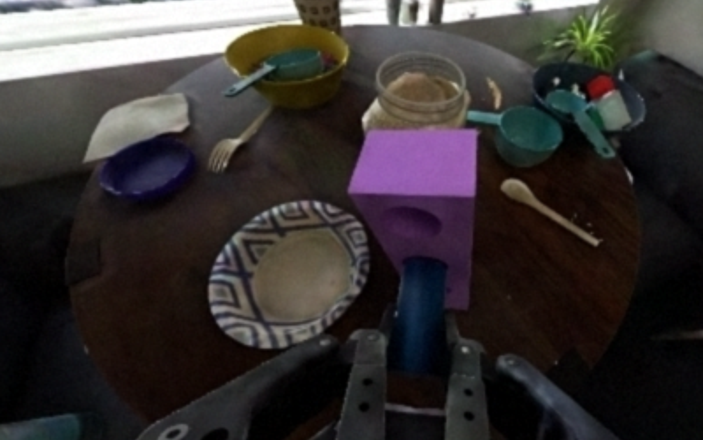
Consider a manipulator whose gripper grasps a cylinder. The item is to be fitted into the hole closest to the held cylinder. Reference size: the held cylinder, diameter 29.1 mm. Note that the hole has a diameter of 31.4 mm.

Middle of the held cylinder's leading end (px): (425, 269)
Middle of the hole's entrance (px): (425, 265)
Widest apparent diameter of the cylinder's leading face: 44 px
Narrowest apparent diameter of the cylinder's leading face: 19 px
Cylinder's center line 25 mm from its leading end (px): (420, 307)
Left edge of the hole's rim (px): (402, 262)
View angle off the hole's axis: 70°
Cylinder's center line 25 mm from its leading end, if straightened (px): (420, 308)
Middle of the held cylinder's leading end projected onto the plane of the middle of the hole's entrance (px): (425, 265)
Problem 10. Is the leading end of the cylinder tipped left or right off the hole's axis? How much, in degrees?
1° left
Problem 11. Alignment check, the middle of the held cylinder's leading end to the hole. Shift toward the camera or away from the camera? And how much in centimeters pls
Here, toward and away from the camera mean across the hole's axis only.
Can't tell exactly from this view: somewhere between 0.30 cm toward and 1.20 cm away. I'd look again from closer, or from another side.
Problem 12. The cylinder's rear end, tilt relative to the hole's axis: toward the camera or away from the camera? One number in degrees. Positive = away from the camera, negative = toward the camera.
-7
